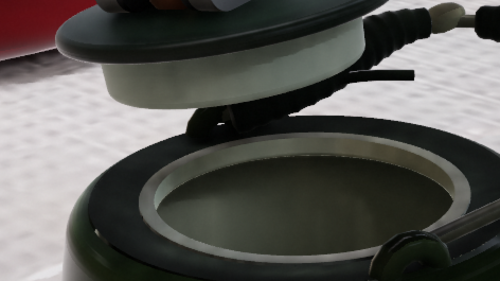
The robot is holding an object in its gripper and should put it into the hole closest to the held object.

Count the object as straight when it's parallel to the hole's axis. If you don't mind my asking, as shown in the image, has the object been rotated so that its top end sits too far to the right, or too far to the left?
Its top end sits 7° too far to the left.

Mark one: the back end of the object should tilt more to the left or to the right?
right

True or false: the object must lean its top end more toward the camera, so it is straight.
True

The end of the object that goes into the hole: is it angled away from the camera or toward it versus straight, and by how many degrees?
Toward the camera, 4°

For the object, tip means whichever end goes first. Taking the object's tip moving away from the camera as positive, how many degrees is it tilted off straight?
-4°

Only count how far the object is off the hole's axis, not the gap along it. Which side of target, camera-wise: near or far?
Far.

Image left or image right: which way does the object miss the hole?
Image left
